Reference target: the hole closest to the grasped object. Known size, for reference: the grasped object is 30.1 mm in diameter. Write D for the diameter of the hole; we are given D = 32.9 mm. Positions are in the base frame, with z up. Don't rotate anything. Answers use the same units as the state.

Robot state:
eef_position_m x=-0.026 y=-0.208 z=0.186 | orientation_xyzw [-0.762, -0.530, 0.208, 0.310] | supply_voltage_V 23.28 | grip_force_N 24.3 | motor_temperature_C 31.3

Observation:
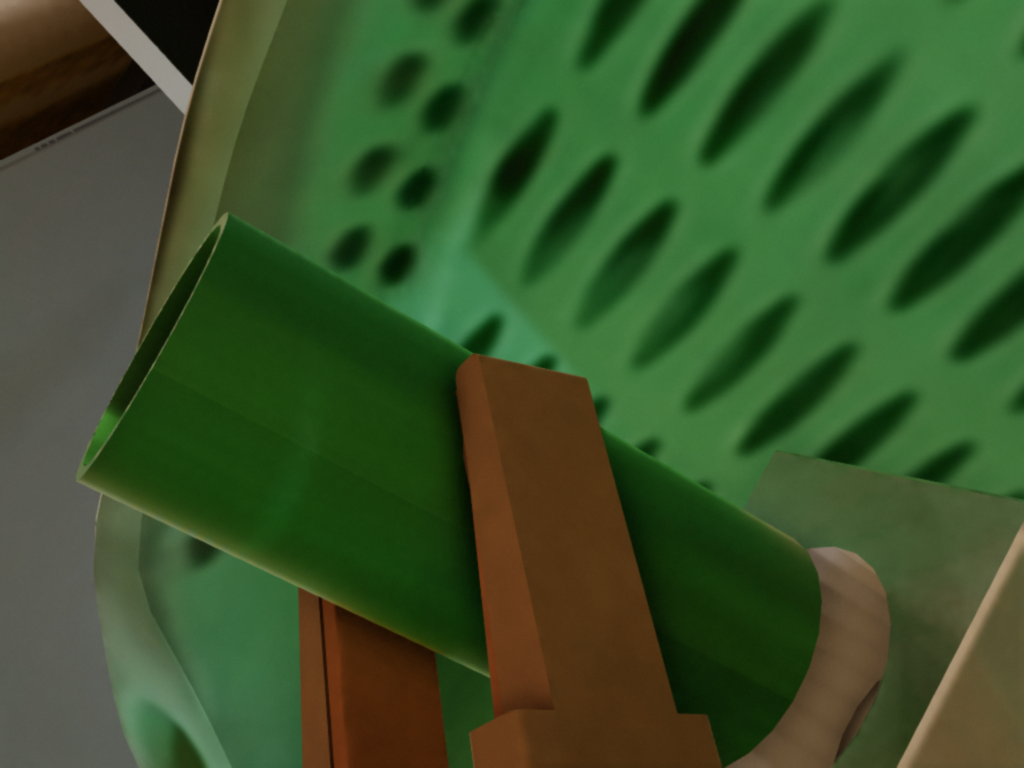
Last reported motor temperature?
31.3 C
